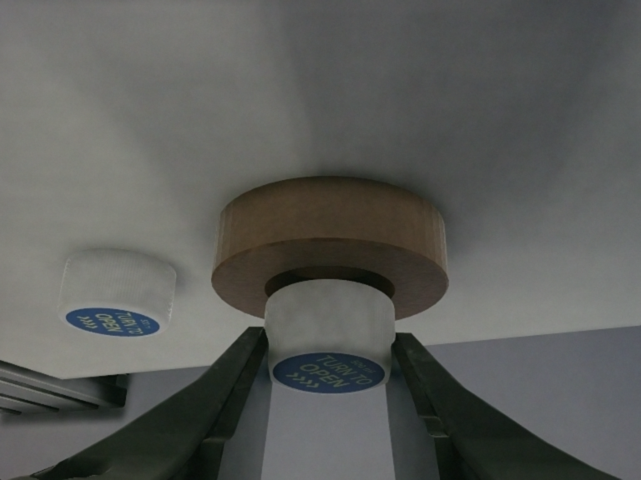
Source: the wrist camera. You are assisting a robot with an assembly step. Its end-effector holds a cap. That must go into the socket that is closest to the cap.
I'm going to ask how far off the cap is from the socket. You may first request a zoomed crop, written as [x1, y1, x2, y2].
[250, 180, 510, 440]
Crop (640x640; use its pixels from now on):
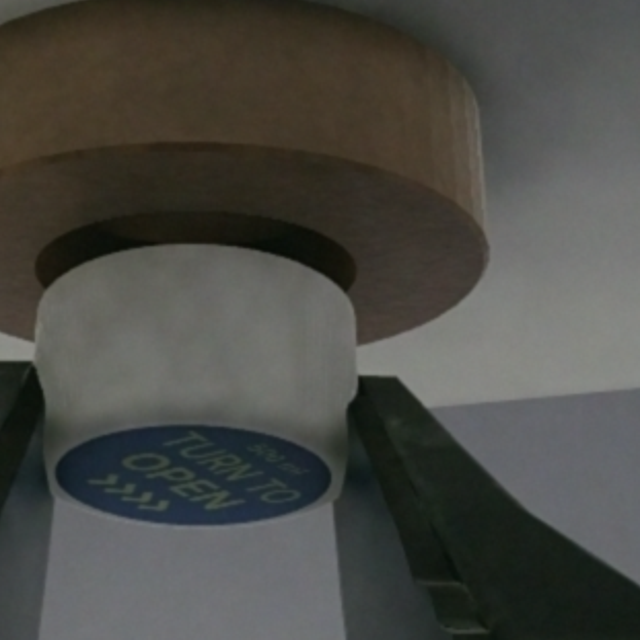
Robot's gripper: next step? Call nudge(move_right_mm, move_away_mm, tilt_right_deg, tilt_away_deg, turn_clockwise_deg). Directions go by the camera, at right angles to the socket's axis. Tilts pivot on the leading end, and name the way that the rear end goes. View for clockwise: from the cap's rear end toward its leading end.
nudge(-0.1, 0.2, 0, 7, 0)
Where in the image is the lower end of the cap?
(195, 320)
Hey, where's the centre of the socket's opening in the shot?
(195, 274)
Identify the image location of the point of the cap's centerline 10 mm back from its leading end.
(194, 417)
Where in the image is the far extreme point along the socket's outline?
(194, 328)
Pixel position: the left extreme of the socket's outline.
(34, 272)
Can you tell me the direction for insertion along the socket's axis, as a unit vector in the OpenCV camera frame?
[0.02, -0.90, 0.44]
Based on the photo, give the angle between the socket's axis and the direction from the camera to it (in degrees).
69°
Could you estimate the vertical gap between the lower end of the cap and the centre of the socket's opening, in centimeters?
0.47 cm
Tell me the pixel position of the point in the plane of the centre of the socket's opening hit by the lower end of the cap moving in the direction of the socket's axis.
(196, 274)
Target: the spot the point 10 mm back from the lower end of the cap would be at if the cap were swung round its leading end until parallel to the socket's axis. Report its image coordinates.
(194, 422)
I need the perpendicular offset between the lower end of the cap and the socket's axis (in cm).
0.02 cm
